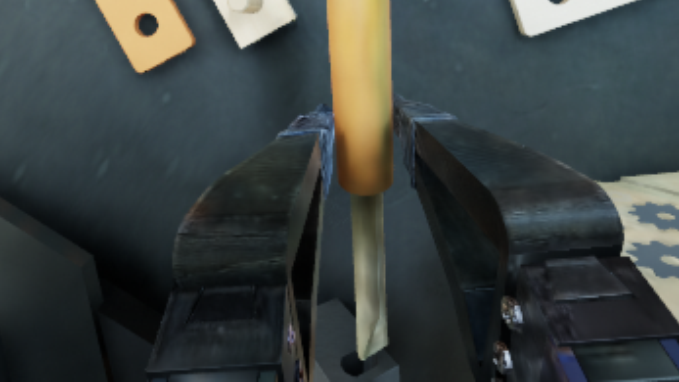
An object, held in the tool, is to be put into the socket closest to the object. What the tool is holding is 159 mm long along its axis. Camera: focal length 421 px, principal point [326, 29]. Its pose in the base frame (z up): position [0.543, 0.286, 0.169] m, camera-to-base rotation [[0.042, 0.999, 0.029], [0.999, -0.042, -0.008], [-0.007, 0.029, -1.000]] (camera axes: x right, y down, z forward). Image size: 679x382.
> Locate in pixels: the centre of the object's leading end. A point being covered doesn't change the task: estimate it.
[372, 350]

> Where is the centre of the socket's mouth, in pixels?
[359, 361]

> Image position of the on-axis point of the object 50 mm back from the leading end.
[368, 242]

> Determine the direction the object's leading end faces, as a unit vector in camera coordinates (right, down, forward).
[0.06, 0.97, 0.24]

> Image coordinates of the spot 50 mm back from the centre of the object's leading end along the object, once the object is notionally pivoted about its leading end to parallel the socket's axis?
[367, 224]

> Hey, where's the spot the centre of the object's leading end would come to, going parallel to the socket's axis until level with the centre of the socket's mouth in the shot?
[373, 370]

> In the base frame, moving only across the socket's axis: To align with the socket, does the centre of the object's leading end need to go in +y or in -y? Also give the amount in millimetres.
-y, 5.3 mm

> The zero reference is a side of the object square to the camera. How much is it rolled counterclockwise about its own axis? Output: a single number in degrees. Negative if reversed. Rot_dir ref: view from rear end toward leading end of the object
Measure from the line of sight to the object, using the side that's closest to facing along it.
33

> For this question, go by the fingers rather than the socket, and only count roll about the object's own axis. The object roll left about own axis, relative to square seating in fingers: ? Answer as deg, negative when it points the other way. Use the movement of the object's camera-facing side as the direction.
-28

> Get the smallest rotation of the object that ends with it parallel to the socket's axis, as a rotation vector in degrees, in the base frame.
[0, -12, -1]

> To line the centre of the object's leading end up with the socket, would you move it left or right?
Left

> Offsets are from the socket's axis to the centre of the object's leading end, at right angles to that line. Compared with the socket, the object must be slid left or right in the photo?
Left

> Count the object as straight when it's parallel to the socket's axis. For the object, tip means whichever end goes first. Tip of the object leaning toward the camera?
No

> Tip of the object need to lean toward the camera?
Yes

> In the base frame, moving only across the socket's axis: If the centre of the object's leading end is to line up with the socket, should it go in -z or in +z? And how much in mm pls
-z, 4.5 mm

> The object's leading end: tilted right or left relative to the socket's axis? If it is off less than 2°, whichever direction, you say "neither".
neither

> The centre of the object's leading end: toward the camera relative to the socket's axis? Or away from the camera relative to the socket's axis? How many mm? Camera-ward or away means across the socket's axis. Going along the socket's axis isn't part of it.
Toward, 4.2 mm

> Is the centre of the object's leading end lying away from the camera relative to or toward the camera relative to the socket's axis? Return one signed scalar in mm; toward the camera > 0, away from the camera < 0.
4.2

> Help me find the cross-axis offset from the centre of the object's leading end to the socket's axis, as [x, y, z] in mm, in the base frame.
[0.0, -5.3, -4.5]
